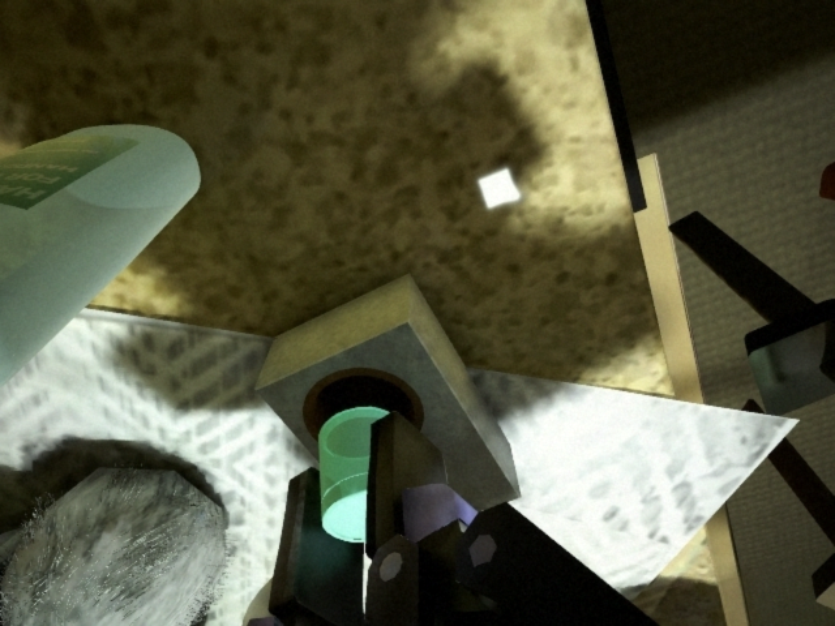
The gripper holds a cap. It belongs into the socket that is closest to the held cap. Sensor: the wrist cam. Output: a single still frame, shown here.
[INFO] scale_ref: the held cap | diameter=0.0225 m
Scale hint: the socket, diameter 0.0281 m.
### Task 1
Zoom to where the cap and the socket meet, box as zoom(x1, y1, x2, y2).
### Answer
zoom(250, 310, 450, 510)
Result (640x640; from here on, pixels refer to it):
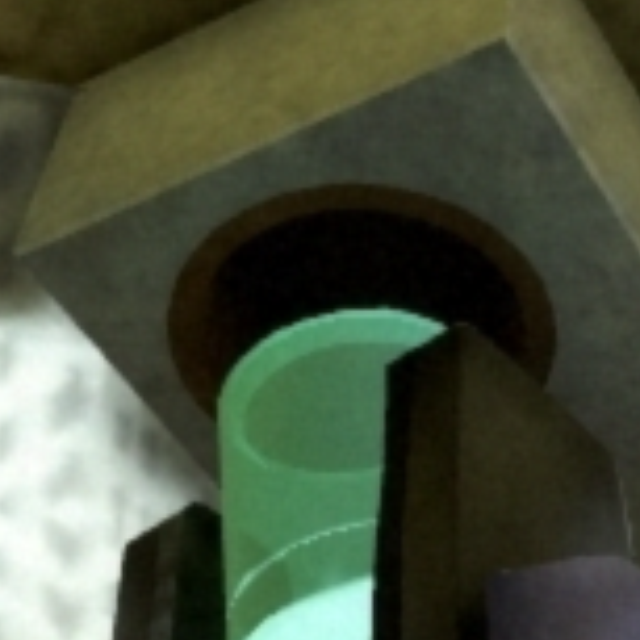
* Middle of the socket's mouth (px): (362, 339)
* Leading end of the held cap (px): (351, 395)
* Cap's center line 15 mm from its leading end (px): (369, 545)
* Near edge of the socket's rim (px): (377, 209)
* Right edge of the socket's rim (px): (525, 356)
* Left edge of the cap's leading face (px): (217, 401)
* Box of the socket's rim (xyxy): [198, 209, 526, 457]
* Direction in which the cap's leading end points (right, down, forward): [-0.17, -0.62, 0.77]
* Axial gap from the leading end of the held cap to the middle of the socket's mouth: 2.9 mm
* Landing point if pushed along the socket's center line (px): (354, 371)
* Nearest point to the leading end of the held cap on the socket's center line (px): (359, 362)
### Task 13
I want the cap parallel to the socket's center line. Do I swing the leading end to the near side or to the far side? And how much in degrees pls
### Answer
Far side, 6°
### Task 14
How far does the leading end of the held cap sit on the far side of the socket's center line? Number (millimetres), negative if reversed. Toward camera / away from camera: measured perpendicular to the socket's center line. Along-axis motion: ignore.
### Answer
+3.8
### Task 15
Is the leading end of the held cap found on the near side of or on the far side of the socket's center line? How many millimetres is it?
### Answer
Far side, 3.8 mm
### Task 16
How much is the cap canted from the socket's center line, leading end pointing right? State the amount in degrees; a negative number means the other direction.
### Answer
-11
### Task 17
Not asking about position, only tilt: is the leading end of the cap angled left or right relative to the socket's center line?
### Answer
Left
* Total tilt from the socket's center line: 12°
